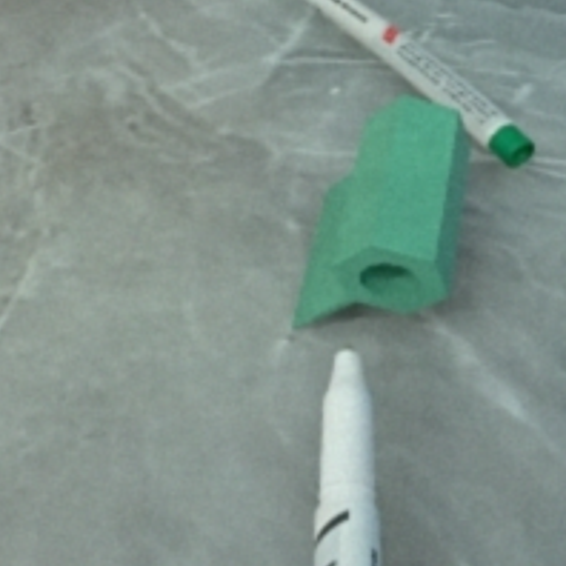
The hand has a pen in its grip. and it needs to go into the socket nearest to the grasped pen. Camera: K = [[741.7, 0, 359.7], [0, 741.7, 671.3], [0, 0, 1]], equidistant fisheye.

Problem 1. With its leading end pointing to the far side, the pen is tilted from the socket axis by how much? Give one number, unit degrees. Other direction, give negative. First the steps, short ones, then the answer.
If it were straight, the pen would be seen about 61° from end-on
It's seen about 53° from end-on
Its back end leans 61 - 53 = 8° to the near side, so its leading end points to the far side
Final answer: 8
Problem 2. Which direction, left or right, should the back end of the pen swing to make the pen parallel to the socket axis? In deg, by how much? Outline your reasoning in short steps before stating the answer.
Leading end at (348, 346)
30 mm back along its center line: (347, 499)
If it were straight, that would be at (316, 505)
The difference has a component of 28.8 px right
At about 6.27 px/mm, that's 28.8 / 6.27 = 4.6 mm
Its back end leans asin(4.6 / 30) = 9° that way, so its leading end points left
Final answer: 9° left
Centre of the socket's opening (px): (390, 281)
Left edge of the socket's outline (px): (359, 276)
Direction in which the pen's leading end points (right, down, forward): [0.00, -0.98, 0.20]
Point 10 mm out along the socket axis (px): (381, 325)
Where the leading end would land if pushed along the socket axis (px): (362, 275)
